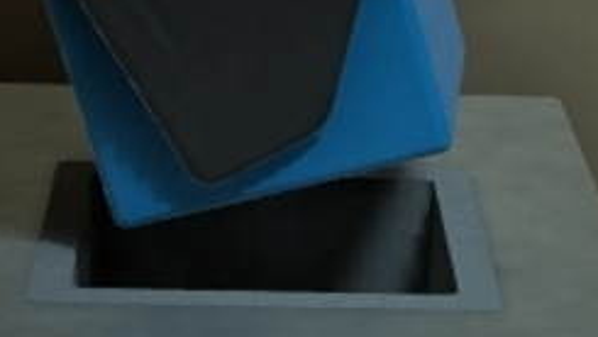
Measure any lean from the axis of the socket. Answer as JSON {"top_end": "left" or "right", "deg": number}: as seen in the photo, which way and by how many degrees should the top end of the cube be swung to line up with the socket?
{"top_end": "right", "deg": 17}

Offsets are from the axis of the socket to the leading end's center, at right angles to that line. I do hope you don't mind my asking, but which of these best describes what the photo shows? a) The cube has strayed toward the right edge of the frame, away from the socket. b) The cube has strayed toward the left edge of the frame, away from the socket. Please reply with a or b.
a

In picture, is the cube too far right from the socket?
Yes
